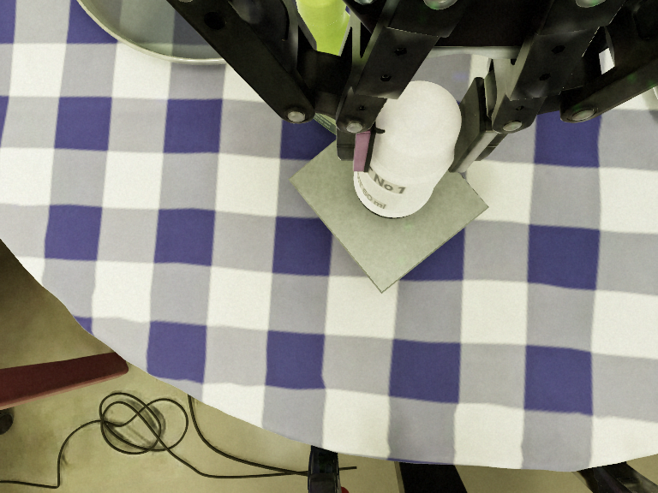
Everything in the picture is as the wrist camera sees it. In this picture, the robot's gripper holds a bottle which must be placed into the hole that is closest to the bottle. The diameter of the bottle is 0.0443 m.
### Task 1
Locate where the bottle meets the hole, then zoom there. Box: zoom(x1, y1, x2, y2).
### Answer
zoom(320, 90, 510, 280)
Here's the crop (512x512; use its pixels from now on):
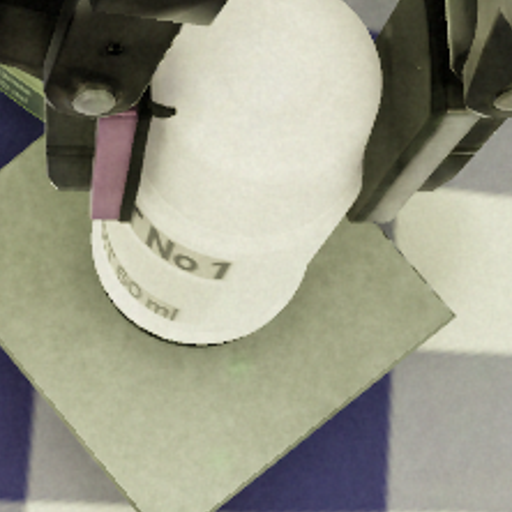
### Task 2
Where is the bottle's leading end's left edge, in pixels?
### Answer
[91, 239]
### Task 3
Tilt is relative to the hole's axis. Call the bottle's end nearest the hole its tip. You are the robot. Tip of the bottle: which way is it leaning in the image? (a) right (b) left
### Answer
b
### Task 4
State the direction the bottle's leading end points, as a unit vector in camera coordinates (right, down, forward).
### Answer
[0.03, 0.15, 0.99]
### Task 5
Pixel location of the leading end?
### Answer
[199, 239]
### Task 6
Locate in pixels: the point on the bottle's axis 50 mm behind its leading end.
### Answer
[246, 133]
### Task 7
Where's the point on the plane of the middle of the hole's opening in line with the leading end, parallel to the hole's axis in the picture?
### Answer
[193, 253]
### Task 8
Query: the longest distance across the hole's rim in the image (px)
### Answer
208 px
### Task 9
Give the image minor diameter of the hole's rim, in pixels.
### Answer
202 px
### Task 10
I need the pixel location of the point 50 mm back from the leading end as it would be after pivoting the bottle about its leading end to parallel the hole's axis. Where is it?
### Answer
[228, 167]
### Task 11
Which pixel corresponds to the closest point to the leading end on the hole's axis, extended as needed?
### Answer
[203, 230]
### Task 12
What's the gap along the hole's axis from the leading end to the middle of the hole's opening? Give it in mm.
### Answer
Unclear when looking along the axis: roughly 8 to 31 mm. A side view would settle it.
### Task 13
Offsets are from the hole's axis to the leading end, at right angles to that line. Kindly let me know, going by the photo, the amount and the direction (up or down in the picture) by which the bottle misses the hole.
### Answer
Down, 1.9 mm
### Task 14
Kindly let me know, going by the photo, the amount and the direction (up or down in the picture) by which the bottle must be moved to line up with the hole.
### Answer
Up, 1.9 mm
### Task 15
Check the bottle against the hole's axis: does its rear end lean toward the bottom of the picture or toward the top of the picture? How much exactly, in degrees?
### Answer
Up, 6 deg
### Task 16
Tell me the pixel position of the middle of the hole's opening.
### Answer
[197, 245]
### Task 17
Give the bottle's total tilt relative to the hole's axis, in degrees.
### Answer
7 deg
